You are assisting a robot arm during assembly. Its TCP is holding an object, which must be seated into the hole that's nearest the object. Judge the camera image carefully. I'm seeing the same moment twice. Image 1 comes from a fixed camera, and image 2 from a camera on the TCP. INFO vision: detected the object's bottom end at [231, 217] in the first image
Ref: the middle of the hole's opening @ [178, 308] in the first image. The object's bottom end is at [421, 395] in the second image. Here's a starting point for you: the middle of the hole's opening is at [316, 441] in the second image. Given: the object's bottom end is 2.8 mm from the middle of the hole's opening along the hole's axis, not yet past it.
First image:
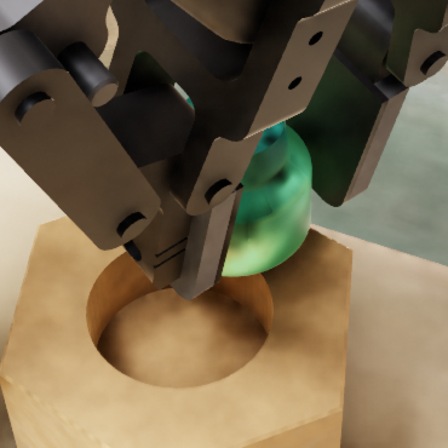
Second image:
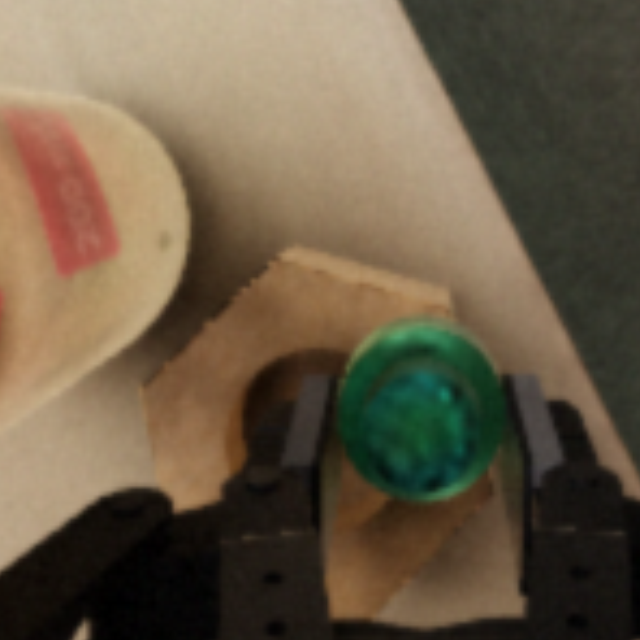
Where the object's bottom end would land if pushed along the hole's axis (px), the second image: [421, 392]
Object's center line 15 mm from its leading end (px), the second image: [421, 413]
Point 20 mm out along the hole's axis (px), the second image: [302, 471]
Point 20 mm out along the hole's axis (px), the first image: [173, 243]
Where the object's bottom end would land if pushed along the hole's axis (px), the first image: [232, 226]

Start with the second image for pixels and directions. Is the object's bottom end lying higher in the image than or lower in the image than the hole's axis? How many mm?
9 mm higher

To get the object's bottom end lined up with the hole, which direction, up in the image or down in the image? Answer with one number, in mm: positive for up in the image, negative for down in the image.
-9

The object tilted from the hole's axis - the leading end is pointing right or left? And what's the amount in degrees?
1 degree left

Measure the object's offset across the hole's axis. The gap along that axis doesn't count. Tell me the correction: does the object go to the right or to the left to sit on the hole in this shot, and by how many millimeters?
To the left, 21 millimeters

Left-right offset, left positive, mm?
-21 mm
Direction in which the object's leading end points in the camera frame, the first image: [0.10, 0.68, 0.72]
